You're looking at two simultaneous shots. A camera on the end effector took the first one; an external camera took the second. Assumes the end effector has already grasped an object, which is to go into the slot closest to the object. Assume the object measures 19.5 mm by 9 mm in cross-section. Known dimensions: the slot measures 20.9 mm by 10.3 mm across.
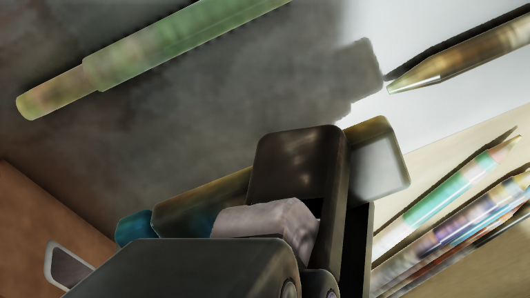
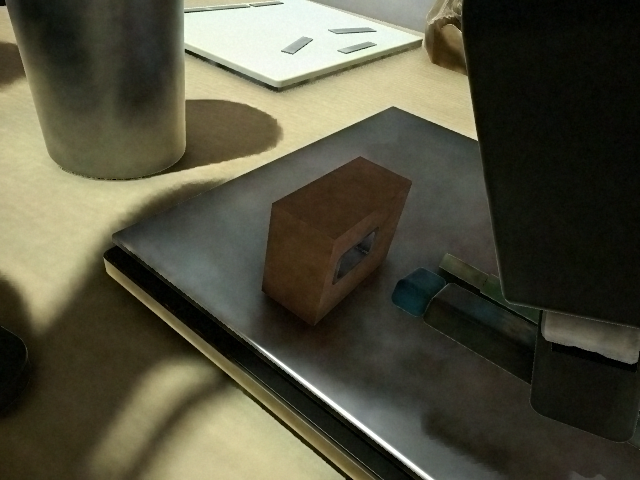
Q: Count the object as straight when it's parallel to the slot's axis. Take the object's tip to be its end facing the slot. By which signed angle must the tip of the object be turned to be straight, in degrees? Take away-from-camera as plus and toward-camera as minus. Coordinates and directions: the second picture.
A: -2°

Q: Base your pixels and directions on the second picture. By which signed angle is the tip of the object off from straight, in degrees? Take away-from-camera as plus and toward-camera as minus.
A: +2°
